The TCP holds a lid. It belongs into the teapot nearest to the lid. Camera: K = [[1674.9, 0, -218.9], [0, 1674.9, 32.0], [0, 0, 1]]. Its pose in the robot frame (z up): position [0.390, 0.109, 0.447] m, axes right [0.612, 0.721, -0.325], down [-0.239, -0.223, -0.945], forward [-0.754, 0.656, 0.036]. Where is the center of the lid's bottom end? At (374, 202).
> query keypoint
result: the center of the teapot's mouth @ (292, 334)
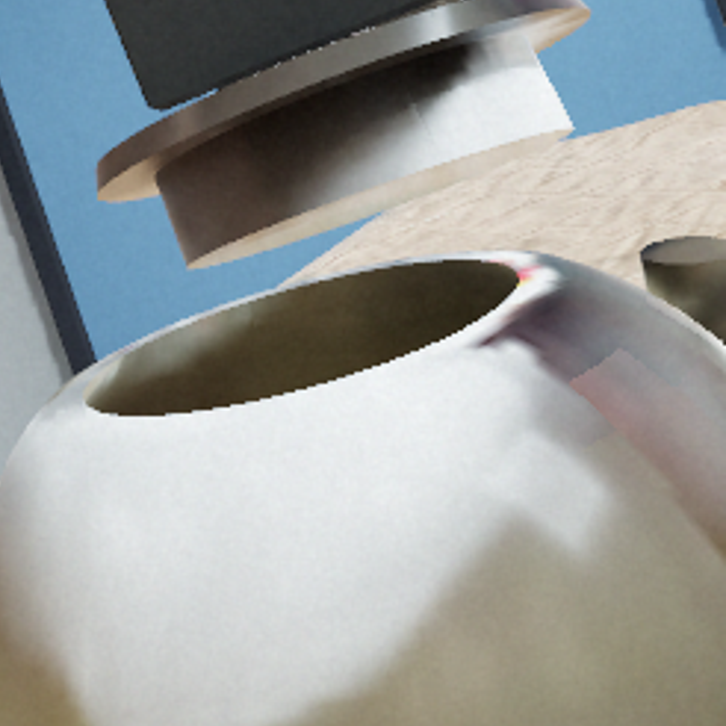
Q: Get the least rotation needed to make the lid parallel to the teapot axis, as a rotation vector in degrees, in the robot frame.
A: [9, 10, 0]
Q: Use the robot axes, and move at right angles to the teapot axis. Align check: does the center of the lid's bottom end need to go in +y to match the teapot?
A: no
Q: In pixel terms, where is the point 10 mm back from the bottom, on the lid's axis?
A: (330, 99)
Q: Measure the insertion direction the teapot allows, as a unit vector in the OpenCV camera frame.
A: [0.33, 0.95, -0.04]
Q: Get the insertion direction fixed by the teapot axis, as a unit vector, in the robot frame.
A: [0.00, 0.00, -1.00]
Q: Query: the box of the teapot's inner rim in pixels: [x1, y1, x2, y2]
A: [82, 260, 520, 417]
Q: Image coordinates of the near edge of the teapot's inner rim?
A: (303, 390)
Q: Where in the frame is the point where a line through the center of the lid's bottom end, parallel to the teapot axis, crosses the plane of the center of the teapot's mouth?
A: (408, 297)
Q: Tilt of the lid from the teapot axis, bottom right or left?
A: right
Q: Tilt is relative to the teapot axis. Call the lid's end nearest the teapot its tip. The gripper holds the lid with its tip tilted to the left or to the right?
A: The tip is tilted to the right.
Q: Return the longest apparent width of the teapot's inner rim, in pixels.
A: 452 px
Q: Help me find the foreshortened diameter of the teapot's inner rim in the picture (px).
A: 101 px
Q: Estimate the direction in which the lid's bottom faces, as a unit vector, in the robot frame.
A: [0.17, -0.16, -0.97]
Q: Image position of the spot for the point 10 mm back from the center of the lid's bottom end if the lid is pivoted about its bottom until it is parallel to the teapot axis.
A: (336, 96)
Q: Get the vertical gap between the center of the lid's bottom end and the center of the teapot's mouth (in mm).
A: 9.0 mm
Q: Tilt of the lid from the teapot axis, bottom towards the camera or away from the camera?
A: towards
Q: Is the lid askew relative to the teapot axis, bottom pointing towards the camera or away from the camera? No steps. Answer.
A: towards
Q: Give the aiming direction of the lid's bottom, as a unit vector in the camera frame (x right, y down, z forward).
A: [0.31, 0.91, -0.27]
